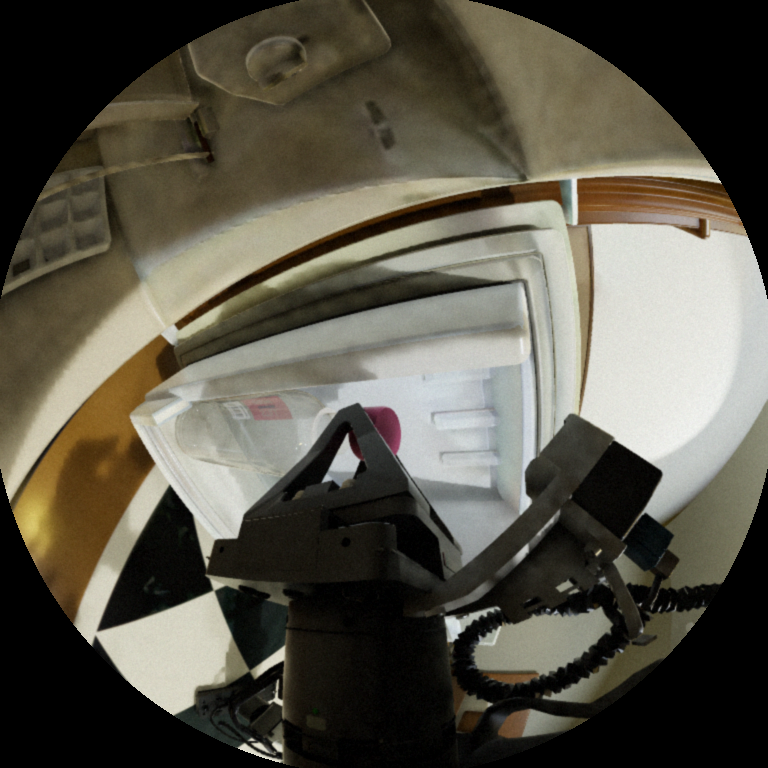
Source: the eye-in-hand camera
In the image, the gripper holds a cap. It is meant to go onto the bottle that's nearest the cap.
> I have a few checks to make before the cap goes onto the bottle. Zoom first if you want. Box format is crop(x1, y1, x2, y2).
crop(300, 370, 410, 480)
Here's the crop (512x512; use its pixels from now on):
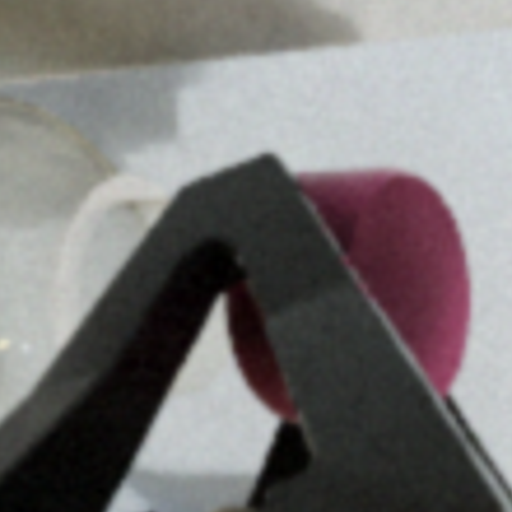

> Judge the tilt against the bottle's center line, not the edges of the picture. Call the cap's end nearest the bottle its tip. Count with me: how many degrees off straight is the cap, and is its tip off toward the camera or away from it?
6 degrees, away from the camera.

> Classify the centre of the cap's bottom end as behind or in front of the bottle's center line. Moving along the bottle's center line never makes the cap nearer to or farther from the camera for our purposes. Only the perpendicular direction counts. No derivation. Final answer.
behind

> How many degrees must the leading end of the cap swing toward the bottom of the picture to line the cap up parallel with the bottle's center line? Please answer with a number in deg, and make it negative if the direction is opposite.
0
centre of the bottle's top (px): [189, 295]
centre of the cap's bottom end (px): [301, 298]
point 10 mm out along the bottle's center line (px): [256, 295]
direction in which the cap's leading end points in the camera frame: [-0.85, 0.11, 0.51]
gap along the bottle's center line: 15.3 mm
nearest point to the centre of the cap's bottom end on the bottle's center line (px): [293, 294]
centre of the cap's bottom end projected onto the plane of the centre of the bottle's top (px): [198, 299]
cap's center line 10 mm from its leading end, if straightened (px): [374, 297]
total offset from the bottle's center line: 2.1 mm
